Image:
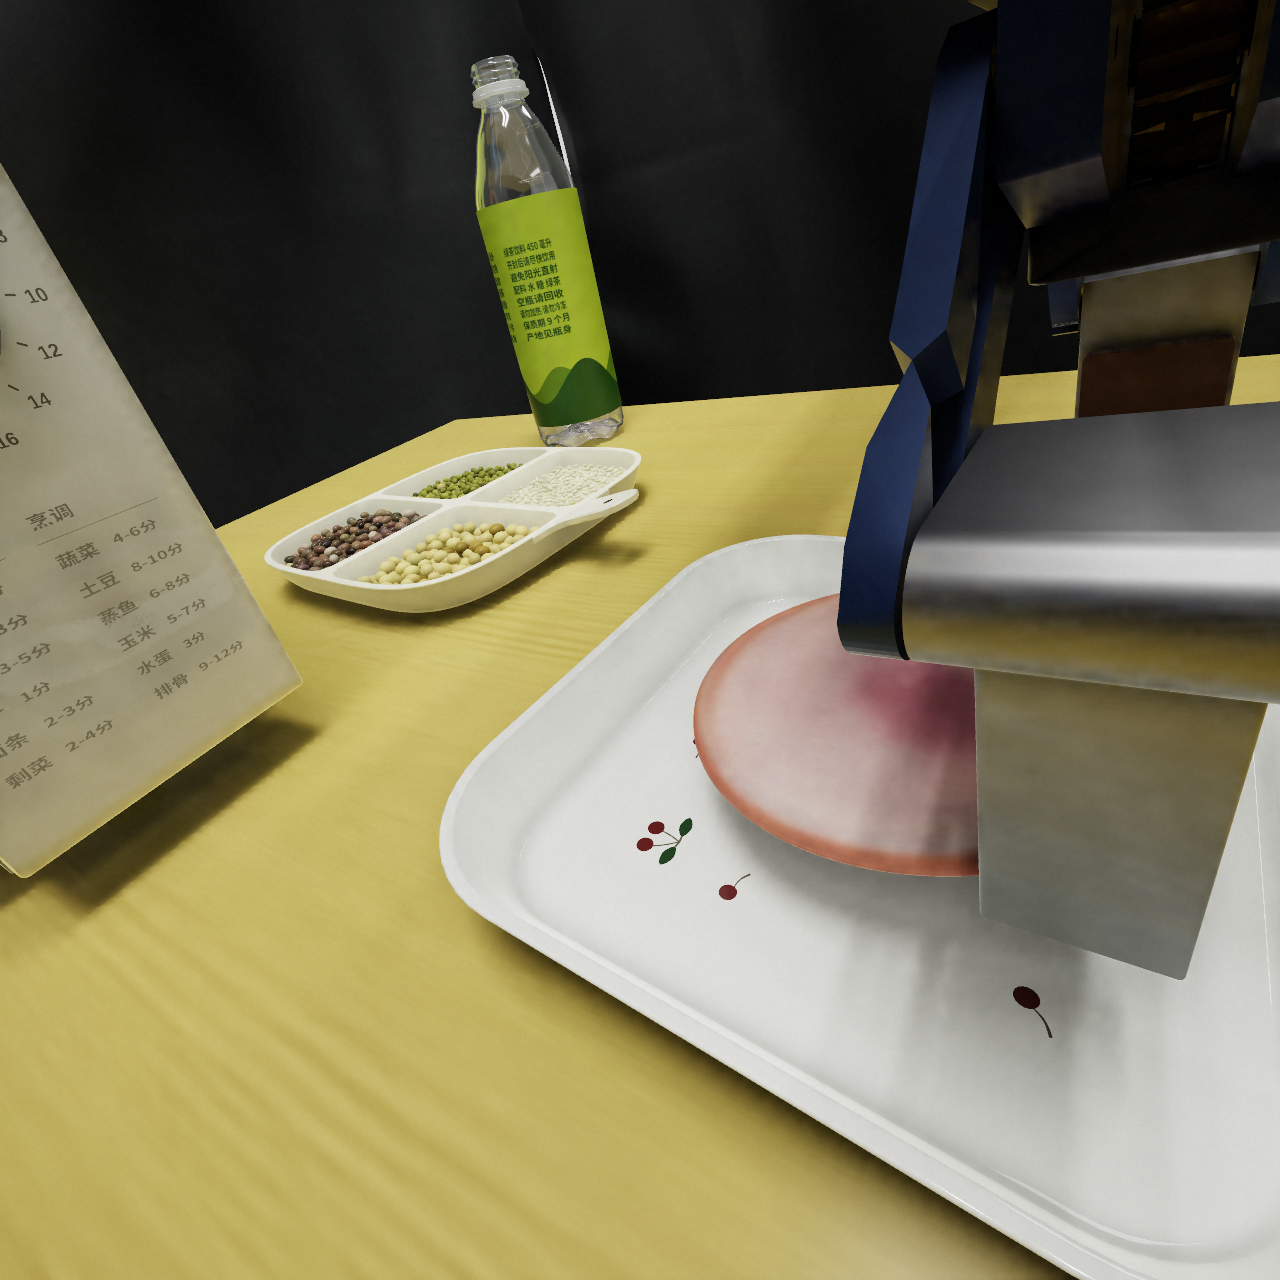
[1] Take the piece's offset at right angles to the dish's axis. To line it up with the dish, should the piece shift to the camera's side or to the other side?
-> the other side

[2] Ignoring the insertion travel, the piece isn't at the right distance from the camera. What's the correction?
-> Move it farther from the camera.

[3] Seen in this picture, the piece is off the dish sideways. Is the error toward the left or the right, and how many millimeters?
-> Toward the right, 6 mm

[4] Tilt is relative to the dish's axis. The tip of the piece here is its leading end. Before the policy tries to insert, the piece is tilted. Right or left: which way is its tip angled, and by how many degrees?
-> Right, 3 degrees
